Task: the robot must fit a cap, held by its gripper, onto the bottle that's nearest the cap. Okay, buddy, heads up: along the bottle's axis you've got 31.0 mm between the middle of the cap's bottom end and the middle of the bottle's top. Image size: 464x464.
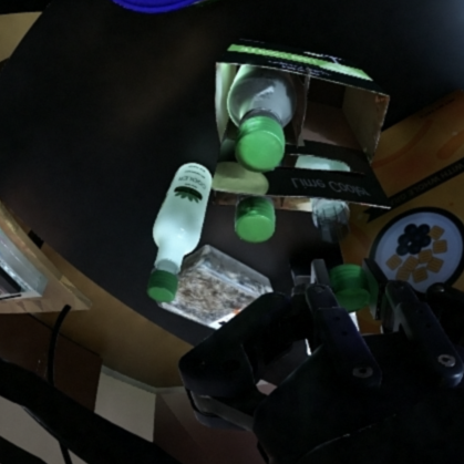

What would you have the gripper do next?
Tilt the cap's rear end 5 deg to the far side, pivoting on its leading end. Move the cap 7 mm to the near side. Then push it straight on.
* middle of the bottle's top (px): (334,232)
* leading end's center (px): (344,277)
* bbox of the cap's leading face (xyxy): [323, 262, 365, 291]
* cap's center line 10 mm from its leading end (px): (347,291)
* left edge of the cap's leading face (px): (323,282)
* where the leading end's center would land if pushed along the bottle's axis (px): (336,239)
